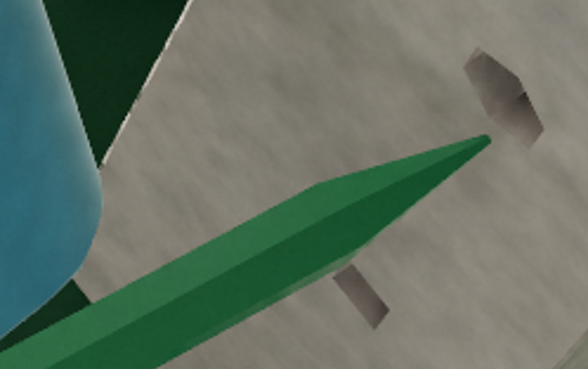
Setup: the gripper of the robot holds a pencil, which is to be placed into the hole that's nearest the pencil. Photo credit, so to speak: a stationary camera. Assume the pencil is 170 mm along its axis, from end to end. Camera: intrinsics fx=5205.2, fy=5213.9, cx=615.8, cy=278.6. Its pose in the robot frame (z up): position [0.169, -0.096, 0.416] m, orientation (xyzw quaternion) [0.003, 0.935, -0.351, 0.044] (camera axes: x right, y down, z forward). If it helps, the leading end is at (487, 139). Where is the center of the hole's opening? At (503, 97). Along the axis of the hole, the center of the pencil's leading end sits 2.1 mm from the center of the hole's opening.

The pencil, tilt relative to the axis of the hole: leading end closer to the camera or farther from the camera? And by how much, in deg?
9° farther

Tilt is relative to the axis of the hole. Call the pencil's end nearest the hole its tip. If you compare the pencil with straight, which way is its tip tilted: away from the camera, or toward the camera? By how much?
Away from the camera, 9 degrees

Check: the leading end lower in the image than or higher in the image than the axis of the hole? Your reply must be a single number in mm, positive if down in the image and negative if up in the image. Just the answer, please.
2

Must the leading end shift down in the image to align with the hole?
no

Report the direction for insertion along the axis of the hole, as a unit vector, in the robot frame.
[-0.72, -0.70, 0.00]

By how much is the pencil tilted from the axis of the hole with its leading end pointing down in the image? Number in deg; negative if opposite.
6

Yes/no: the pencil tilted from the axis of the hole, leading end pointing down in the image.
yes

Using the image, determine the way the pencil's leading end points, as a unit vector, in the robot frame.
[-0.70, -0.69, -0.20]

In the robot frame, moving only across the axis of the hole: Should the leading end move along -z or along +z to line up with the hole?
+z

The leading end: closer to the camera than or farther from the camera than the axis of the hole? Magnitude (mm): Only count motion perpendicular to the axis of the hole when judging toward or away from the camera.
3 mm farther

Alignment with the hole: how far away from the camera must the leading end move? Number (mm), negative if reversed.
-3
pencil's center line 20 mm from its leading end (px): (302, 239)
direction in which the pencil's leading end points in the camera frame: [0.73, -0.42, 0.55]
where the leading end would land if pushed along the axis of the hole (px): (506, 125)
